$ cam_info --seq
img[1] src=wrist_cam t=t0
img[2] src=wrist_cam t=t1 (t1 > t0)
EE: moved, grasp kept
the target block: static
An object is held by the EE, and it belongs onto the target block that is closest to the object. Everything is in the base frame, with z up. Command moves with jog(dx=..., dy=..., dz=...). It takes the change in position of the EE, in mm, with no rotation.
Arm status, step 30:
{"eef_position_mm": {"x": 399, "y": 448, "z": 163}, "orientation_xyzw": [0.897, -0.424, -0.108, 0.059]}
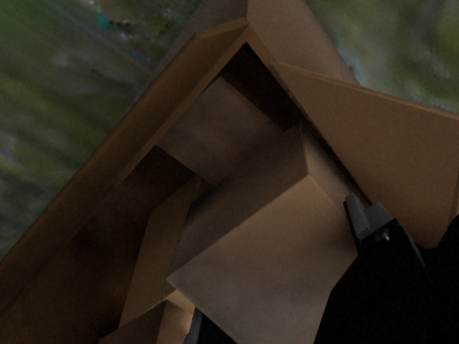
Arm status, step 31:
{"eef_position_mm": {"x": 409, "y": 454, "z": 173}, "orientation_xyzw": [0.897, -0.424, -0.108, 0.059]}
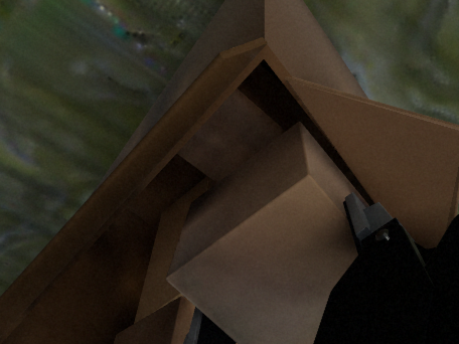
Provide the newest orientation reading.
[0.897, -0.424, -0.108, 0.059]
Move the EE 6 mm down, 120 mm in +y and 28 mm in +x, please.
jog(dx=28, dy=120, dz=-6)
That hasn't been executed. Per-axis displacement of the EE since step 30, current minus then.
{"x": 10, "y": 6, "z": 10}
